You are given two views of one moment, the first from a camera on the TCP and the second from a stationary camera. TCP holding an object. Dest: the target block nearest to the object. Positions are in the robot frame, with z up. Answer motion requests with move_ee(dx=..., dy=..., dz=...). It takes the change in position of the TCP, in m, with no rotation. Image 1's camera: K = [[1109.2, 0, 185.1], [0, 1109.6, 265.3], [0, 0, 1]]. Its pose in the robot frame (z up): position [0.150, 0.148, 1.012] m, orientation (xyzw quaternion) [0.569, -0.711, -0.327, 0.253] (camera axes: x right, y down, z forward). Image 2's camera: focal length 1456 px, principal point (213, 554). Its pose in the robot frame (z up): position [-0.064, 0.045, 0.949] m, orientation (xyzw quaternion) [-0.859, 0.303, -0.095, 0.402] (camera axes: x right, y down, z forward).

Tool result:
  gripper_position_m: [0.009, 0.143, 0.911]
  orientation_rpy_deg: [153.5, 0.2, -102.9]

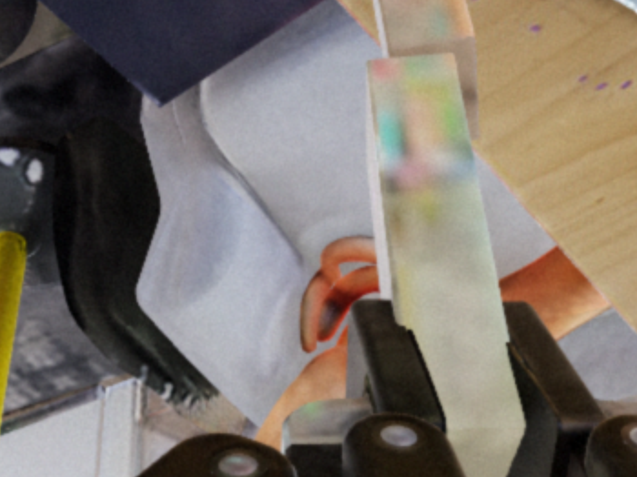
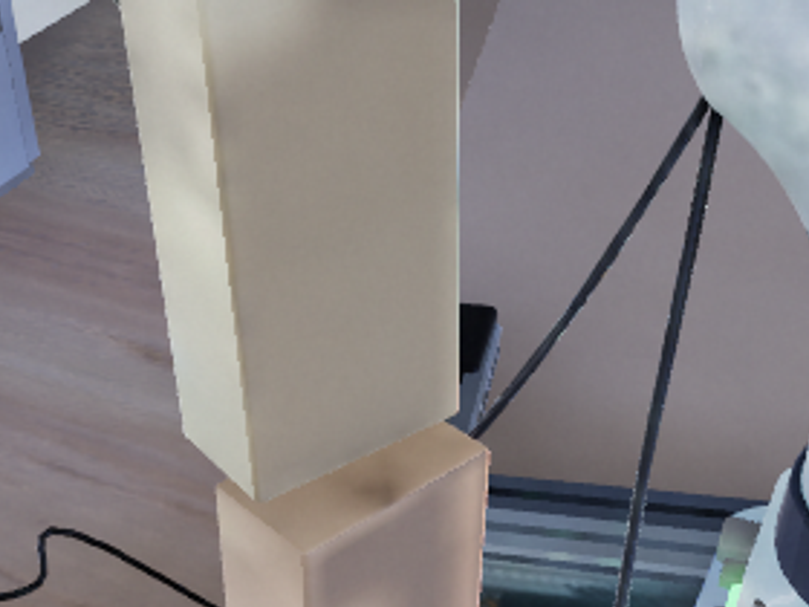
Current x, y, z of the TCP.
[0.009, 0.143, 0.911]
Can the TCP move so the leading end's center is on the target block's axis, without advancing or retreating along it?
move_ee(dx=0.000, dy=-0.005, dz=0.000)
